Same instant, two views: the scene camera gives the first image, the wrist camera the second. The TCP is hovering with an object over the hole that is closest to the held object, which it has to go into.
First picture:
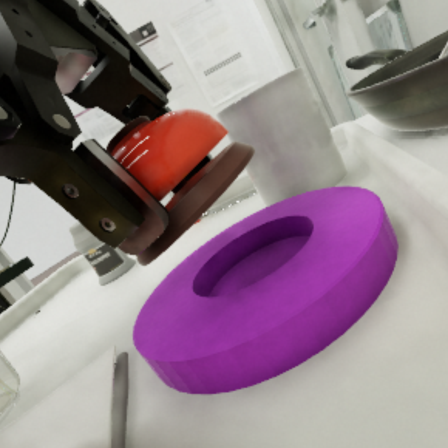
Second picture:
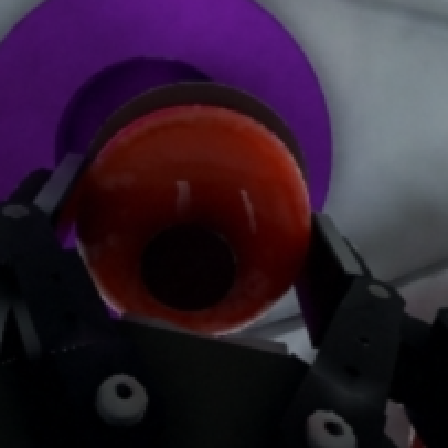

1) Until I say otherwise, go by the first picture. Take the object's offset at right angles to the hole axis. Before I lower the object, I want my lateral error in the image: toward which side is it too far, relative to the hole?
The left.

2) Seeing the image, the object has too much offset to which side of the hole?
The left

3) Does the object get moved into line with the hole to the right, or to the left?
right

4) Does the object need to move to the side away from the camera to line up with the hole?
Yes

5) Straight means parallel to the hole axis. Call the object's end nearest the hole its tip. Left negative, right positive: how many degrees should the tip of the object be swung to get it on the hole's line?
-16°

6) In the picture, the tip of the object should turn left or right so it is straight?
left

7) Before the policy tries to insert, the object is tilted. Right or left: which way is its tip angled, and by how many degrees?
Right, 16 degrees
